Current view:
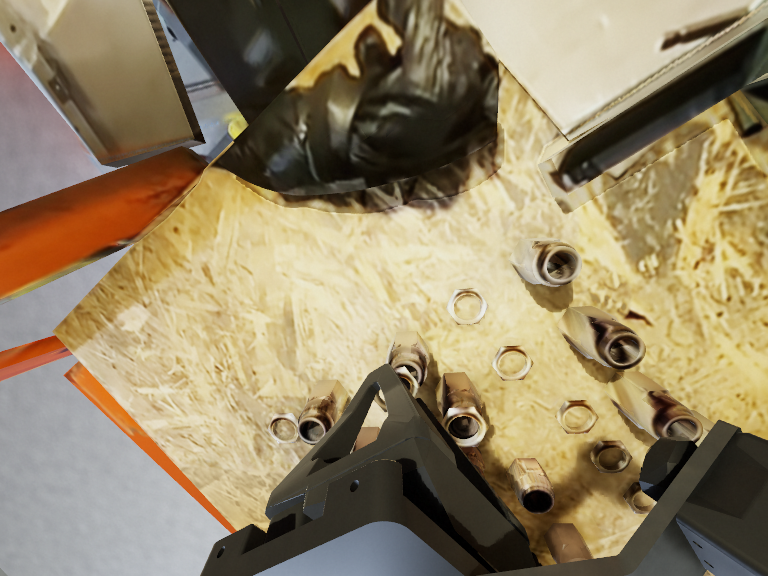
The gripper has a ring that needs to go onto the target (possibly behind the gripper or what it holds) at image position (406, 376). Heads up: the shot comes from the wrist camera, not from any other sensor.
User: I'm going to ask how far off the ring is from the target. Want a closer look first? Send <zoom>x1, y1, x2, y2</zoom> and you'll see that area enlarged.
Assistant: <zoom>340, 330, 450, 440</zoom>
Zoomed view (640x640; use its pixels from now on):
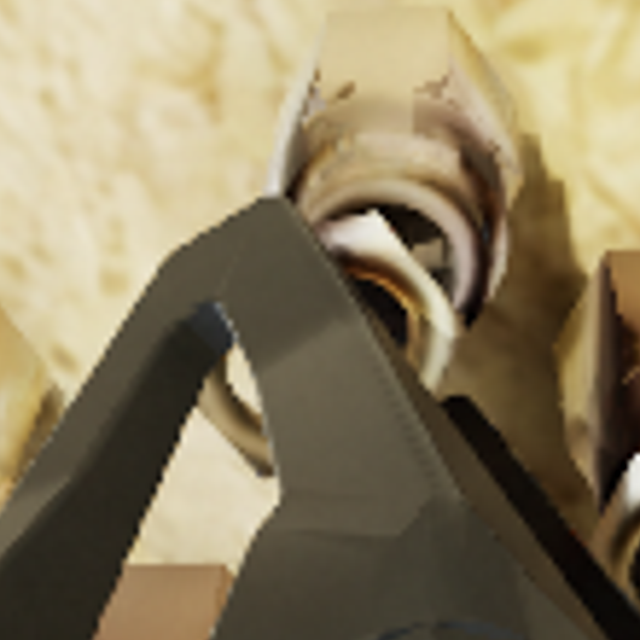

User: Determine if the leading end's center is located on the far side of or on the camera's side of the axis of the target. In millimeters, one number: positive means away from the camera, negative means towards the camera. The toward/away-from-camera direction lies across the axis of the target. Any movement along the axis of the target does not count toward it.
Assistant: +3

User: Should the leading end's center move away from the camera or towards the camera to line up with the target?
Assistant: towards

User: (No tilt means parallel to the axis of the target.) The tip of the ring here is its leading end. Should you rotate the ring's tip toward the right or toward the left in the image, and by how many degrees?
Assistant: Toward the right, 16°

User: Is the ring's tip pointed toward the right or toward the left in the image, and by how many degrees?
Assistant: Toward the left, 16°
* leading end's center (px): (316, 338)
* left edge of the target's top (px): (287, 259)
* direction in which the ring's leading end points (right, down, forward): [-0.19, -0.25, 0.95]
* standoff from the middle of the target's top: 9 mm
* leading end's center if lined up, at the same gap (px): (387, 315)
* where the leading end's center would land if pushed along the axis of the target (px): (321, 291)
